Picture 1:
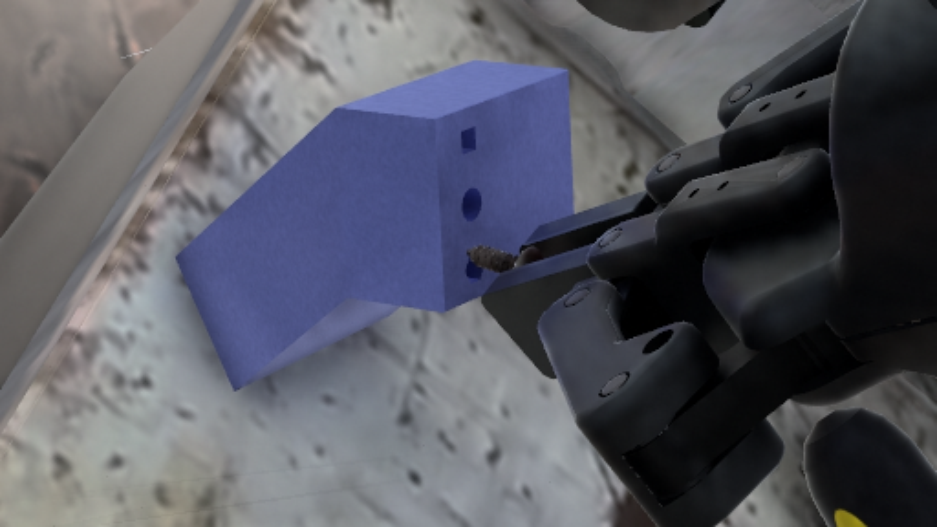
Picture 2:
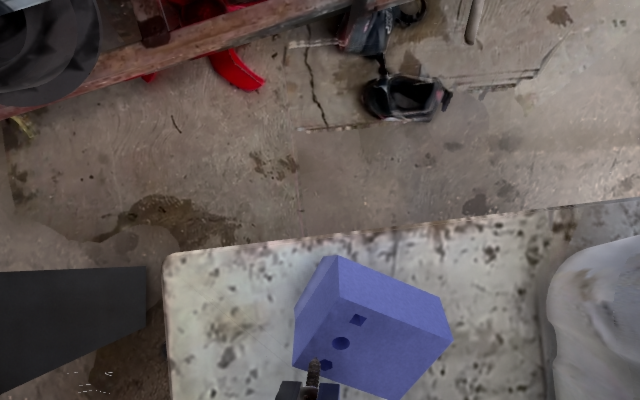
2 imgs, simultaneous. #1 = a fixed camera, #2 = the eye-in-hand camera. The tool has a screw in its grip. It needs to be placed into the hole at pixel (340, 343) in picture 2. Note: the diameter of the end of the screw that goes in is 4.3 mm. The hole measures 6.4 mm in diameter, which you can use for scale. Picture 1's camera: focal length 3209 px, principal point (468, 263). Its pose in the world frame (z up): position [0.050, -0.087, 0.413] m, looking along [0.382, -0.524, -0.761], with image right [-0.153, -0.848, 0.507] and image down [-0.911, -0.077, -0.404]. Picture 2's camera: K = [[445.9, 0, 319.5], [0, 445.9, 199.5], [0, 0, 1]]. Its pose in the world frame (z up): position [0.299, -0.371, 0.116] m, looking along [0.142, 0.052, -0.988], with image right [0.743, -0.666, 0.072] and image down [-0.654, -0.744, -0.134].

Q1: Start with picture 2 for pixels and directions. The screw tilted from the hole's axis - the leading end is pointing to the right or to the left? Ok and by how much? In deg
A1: 6° right
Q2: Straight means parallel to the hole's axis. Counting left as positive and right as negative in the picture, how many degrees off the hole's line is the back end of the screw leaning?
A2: 6°
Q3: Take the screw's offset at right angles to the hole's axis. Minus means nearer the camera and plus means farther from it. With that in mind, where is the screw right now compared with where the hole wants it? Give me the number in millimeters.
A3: +3.7 mm
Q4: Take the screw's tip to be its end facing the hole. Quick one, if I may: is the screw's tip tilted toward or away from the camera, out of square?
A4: Toward
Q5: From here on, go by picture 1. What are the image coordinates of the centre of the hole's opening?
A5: (471, 204)
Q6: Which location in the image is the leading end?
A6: (468, 251)
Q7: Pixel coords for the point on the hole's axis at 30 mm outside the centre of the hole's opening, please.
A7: (604, 221)
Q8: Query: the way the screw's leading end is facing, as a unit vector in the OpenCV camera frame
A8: [-0.78, -0.25, 0.58]
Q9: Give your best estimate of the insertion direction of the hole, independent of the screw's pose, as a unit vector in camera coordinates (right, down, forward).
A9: [-0.81, -0.12, 0.57]
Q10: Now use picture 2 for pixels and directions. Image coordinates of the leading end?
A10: (315, 357)
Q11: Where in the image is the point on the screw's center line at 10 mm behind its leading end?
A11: (312, 383)
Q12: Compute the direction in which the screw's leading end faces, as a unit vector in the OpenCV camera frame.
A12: [0.12, -0.55, 0.83]
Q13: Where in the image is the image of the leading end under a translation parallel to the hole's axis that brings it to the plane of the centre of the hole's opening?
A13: (315, 351)
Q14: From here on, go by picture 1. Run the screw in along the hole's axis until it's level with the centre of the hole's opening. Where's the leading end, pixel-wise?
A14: (454, 250)
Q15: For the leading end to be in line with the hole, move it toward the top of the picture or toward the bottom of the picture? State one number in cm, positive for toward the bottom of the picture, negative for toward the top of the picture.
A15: -0.90
